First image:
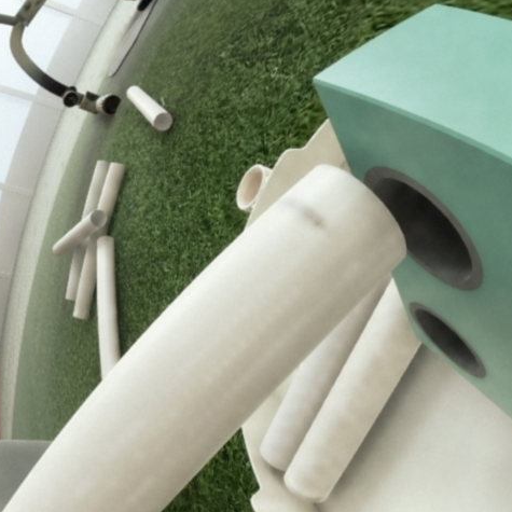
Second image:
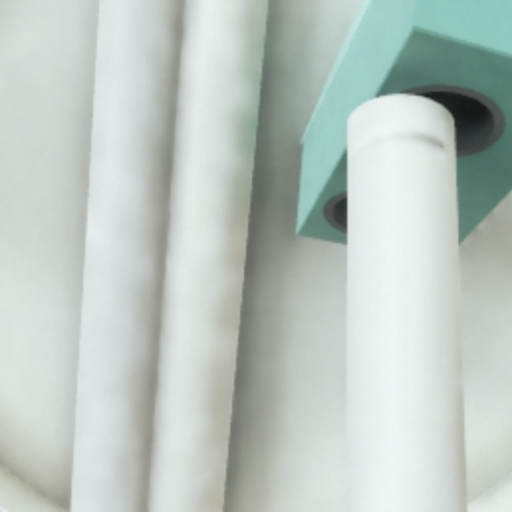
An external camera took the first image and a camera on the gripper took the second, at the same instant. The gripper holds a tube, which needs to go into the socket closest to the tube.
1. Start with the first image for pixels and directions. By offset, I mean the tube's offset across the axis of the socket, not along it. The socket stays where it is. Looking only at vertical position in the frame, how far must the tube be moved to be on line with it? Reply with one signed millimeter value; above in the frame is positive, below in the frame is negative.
-13 mm
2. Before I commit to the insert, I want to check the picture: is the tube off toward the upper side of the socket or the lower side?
It's off toward the upper side in the picture.
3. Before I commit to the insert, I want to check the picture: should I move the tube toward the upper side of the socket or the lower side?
Move it toward the lower side in the picture.
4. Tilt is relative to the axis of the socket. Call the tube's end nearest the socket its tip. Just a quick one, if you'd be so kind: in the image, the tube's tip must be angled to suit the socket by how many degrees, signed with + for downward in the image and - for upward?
+2°
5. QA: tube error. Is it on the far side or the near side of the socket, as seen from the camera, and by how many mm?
Far side, 5 mm
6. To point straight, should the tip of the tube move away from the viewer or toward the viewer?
toward
